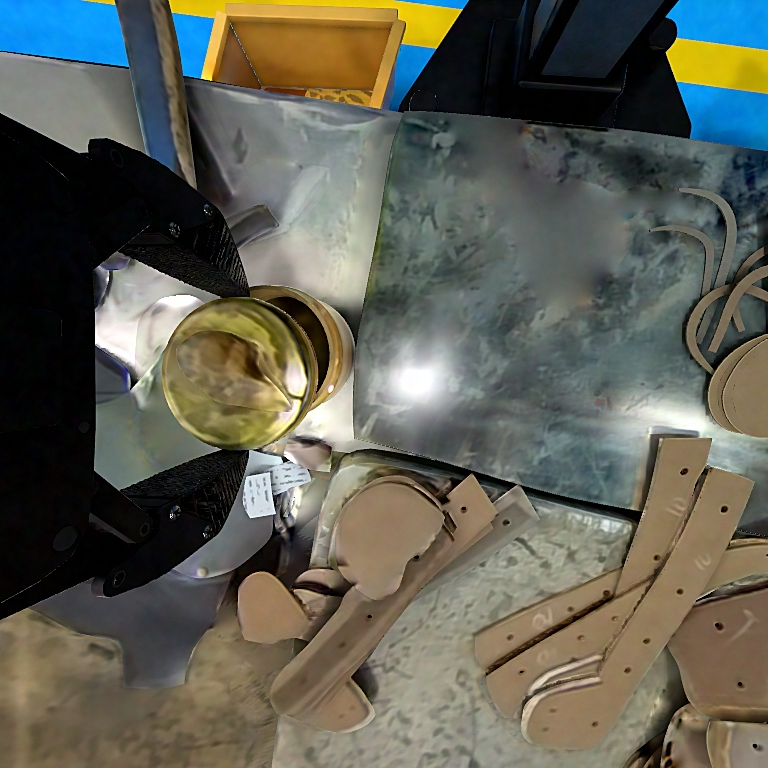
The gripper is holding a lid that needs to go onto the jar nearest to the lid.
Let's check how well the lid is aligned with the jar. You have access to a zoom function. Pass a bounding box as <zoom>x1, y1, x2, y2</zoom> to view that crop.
<zoom>90, 240, 420, 570</zoom>
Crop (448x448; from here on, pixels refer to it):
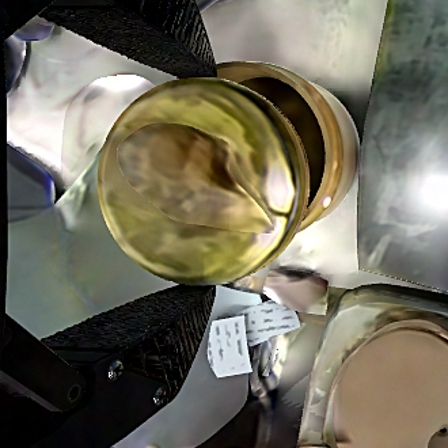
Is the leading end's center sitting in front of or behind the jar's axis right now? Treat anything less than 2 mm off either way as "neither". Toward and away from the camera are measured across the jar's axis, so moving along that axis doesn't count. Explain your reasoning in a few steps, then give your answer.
Leading end at (210, 182), jar at (239, 154)
Gap along the axis ≈ 8.5 mm
Pushed straight on, it lands at (219, 180)
Its miss has a component of 24.3 px away from the viewer
Scale that way ≈ 2.24 px/mm
Offset = 24.3 / 2.24 = 10.8 mm
Answer: behind
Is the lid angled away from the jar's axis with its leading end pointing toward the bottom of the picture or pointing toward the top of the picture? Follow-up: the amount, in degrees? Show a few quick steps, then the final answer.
Leading end at (210, 182)
30 mm back along its center line: (168, 180)
If it were straight, that would be at (169, 189)
The difference has a component of 8.8 px toward the top of the picture
At about 2.88 px/mm, that's 8.8 / 2.88 = 3.1 mm
Its back end leans asin(3.1 / 30) = 6° that way, so its leading end points toward the bottom of the picture
Answer: down, 6 deg
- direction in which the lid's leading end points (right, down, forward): [0.05, -0.01, 1.00]
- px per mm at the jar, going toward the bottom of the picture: 2.3
